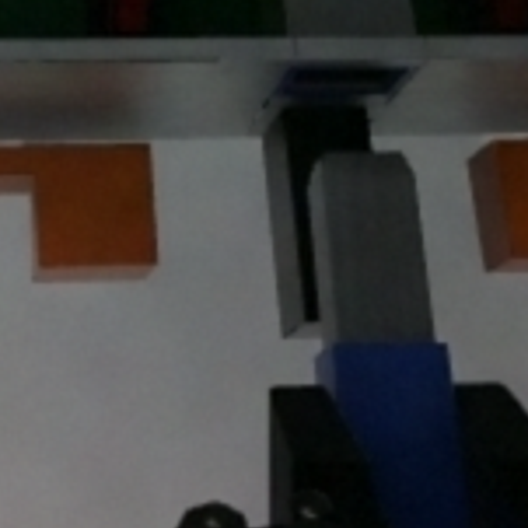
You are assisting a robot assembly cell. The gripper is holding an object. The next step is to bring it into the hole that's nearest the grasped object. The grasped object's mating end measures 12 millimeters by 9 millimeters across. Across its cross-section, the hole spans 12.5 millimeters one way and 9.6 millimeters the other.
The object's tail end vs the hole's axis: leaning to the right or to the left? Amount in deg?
1° left
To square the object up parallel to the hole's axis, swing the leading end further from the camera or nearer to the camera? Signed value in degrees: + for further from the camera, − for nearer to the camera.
+1
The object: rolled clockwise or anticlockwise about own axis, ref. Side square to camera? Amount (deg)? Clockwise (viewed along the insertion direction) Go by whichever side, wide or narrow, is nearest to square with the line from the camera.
14° clockwise
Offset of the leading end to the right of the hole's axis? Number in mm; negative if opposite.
+1
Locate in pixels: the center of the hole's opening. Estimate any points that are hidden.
[344, 81]
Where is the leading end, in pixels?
[358, 157]
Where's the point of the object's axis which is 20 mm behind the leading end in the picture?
[376, 322]
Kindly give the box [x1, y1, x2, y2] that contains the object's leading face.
[310, 150, 407, 164]
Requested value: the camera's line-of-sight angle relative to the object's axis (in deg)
78
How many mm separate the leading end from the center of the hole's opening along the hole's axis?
9 mm
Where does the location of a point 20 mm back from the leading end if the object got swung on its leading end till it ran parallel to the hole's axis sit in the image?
[378, 321]
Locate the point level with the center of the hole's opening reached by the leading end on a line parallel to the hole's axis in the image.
[349, 85]
